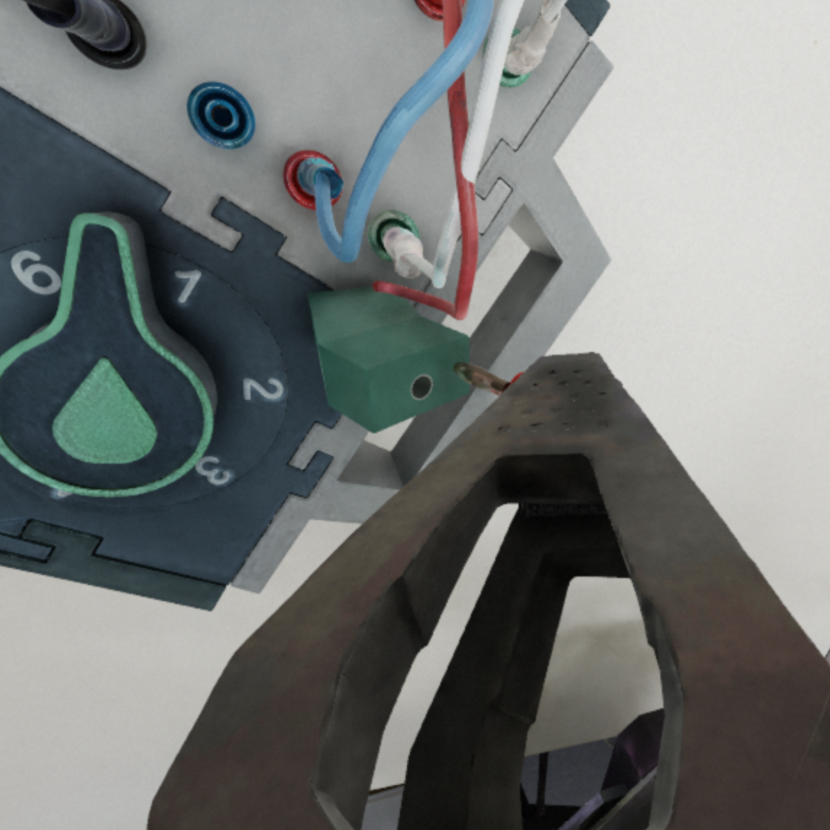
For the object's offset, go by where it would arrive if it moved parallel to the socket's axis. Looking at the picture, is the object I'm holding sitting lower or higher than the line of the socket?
higher

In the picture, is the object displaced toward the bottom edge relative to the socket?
No

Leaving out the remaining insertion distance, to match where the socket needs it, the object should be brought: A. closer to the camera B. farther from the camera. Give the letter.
A
